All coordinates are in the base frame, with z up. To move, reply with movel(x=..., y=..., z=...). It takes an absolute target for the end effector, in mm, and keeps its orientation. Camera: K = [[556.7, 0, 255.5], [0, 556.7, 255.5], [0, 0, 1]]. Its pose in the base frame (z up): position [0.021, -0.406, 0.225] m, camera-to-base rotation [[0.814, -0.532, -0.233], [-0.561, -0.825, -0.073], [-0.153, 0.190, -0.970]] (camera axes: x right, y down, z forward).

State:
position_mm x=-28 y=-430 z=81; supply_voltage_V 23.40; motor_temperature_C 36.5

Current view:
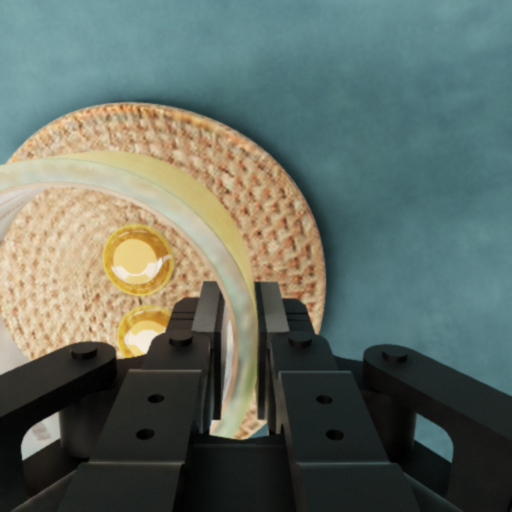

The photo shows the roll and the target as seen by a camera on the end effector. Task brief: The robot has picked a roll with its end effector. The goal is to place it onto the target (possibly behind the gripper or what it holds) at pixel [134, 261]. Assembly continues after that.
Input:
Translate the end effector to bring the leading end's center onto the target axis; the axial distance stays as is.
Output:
movel(x=-37, y=-424, z=81)
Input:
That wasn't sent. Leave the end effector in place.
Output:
movel(x=-28, y=-430, z=81)
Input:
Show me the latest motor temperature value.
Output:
36.5 C
